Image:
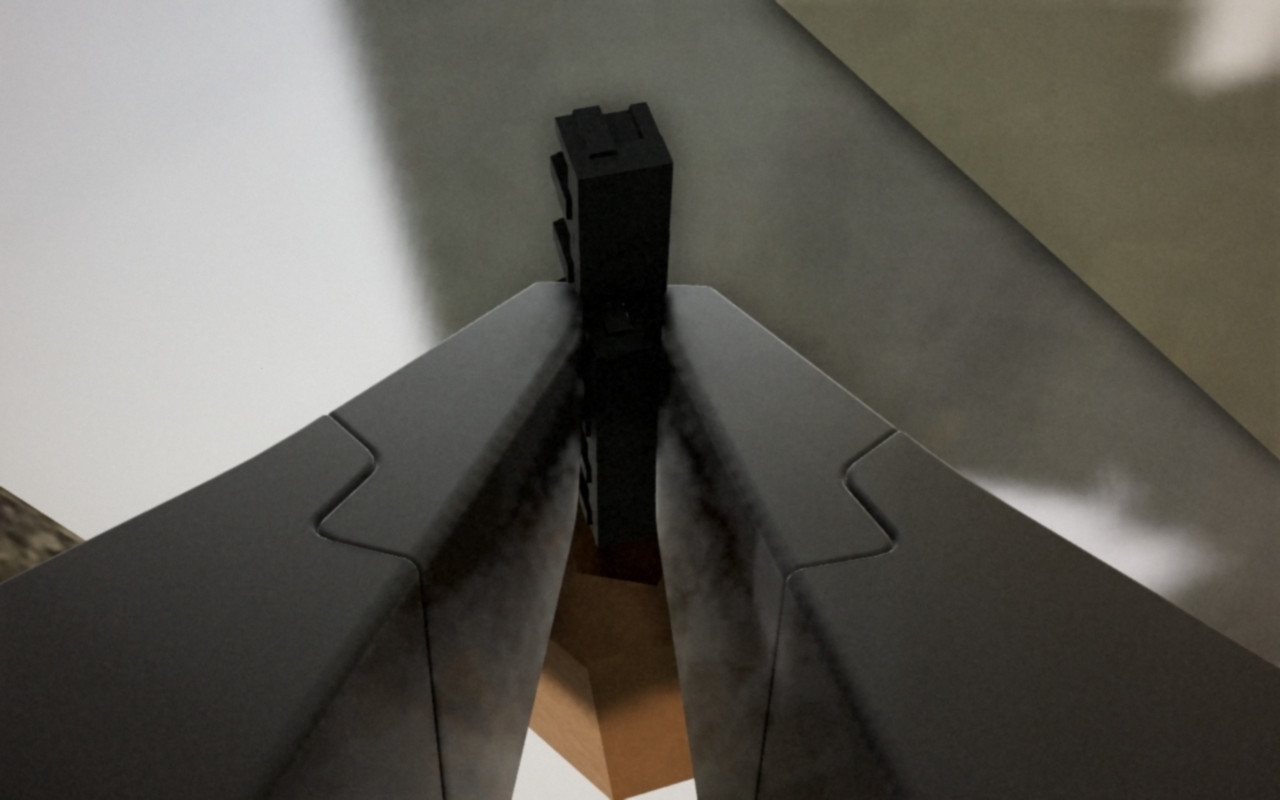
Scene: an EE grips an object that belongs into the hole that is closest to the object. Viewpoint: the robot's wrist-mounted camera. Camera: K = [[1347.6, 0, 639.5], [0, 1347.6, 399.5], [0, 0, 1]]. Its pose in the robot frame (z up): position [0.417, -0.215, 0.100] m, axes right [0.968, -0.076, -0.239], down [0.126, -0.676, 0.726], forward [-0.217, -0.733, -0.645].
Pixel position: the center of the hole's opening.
(624, 544)
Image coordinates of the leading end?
(624, 512)
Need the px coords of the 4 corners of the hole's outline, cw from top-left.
(589, 505), (680, 519), (661, 586), (567, 571)
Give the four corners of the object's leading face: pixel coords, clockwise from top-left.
(579, 492), (650, 476), (670, 534), (597, 551)
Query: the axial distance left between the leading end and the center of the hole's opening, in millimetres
2 mm
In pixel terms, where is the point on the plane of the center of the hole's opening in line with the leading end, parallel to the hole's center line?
(625, 524)
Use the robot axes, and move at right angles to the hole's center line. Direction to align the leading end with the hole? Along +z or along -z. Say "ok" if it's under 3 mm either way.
ok
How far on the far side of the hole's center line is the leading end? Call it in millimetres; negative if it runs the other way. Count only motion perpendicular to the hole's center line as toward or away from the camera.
+2
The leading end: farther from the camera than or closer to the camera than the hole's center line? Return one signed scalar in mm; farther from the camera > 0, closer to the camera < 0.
+2
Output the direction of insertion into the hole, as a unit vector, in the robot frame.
[0.00, -1.00, 0.00]
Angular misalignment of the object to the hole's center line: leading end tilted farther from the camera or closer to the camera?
Farther
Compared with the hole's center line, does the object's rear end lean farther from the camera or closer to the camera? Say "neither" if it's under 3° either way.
Closer
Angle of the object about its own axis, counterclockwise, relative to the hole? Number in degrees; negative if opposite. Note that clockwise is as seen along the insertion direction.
+29.7
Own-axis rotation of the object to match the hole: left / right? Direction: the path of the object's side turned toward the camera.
Left
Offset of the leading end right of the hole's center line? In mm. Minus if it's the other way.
0
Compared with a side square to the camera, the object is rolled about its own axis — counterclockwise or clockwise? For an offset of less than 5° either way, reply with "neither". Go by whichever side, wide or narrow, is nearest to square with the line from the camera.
Counterclockwise
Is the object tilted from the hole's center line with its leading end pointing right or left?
Left
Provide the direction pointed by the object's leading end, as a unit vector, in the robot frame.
[-0.12, -0.99, -0.07]
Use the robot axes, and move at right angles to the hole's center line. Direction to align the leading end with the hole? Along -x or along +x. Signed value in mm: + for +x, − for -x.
0
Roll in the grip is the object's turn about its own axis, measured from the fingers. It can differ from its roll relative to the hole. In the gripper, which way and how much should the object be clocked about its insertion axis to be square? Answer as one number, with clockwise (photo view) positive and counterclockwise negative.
17.0°
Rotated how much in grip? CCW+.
+17.0°
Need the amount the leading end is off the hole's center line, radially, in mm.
2 mm
